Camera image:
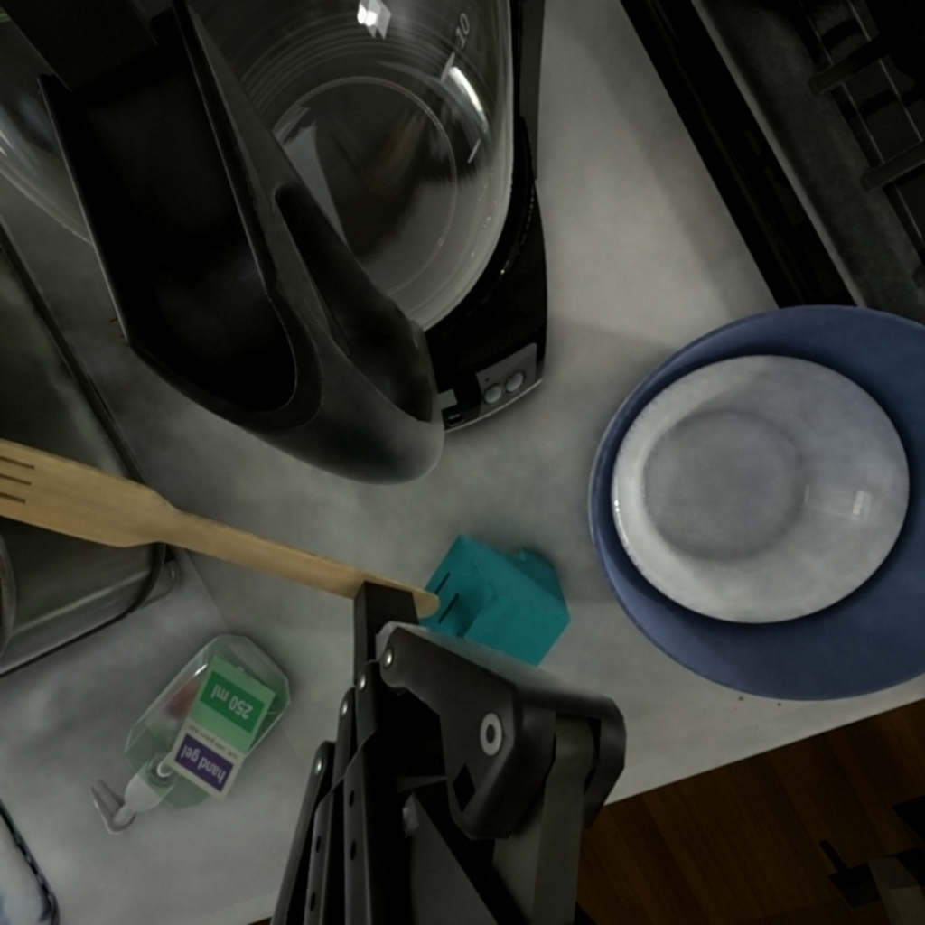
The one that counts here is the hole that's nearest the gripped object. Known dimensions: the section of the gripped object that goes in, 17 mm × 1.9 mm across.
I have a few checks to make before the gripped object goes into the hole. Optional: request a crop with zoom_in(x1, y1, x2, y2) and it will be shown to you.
zoom_in(310, 520, 500, 710)
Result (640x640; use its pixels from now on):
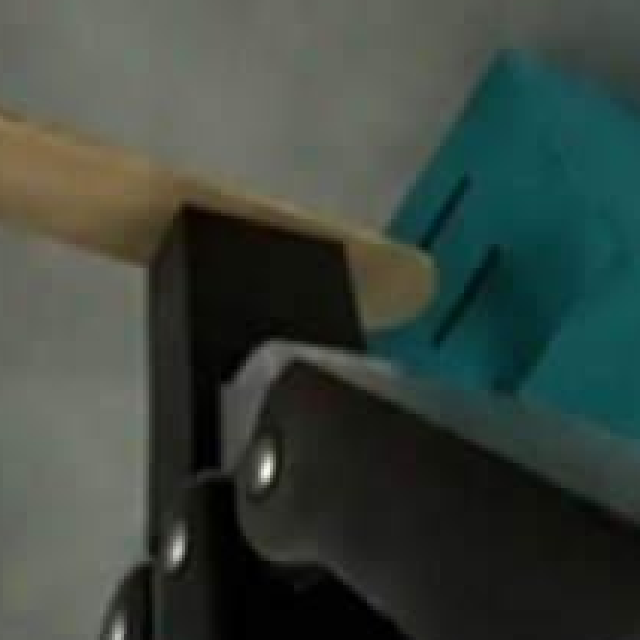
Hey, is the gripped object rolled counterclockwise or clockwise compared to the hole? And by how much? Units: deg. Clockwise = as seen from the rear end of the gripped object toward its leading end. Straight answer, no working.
clockwise, 15°
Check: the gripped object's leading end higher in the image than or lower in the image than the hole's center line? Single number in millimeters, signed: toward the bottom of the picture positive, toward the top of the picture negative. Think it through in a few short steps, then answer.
Leading end at (424, 303), hole at (465, 298)
Gap along the axis ≈ 6.0 mm
Pushed straight in, it lands at (460, 313)
Its miss has a component of 16.2 px toward the bottom of the picture
Scale that way ≈ 7.78 px/mm
Offset = 16.2 / 7.78 = 2.1 mm
So: 2.1
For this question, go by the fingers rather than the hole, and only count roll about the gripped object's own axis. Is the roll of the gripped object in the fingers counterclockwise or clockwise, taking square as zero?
clockwise
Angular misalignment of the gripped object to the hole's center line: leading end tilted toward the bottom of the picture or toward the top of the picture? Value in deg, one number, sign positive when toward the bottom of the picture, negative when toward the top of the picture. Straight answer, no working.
1
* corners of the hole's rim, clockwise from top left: (496, 241), (501, 254), (435, 355), (430, 341)
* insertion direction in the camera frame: [0.80, 0.42, 0.44]
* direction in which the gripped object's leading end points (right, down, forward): [0.78, 0.43, 0.45]
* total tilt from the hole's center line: 1°
